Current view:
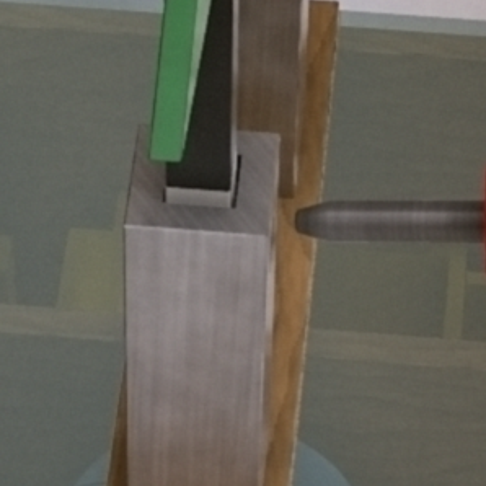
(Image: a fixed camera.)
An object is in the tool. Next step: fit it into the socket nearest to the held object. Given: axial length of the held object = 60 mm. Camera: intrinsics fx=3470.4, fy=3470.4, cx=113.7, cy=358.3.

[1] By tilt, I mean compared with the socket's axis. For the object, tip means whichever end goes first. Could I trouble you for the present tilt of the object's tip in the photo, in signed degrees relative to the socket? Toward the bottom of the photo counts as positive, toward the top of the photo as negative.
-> +4°
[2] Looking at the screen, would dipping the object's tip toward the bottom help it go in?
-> No
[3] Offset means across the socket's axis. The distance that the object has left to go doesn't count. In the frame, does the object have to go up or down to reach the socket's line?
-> It has to go down in the frame.
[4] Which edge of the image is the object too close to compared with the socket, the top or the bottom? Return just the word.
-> top
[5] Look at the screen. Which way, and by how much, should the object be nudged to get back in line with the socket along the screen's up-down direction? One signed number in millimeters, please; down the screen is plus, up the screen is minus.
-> +3.1 mm
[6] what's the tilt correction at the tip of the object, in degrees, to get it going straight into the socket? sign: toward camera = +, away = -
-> +5°
